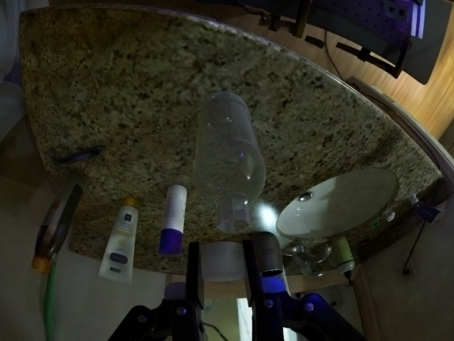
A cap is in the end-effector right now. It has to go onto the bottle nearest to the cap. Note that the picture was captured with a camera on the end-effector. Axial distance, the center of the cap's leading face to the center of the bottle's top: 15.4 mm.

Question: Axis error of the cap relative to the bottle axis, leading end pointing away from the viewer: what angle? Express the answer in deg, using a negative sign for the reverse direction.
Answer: -2
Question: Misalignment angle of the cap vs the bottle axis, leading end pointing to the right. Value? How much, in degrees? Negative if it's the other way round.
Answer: 0
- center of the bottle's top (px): (234, 226)
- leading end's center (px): (221, 249)
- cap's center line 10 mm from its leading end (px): (222, 264)
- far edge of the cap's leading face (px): (222, 255)
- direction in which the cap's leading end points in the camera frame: [-0.06, -0.73, 0.68]
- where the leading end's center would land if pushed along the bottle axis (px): (220, 228)
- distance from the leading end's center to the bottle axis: 9.5 mm
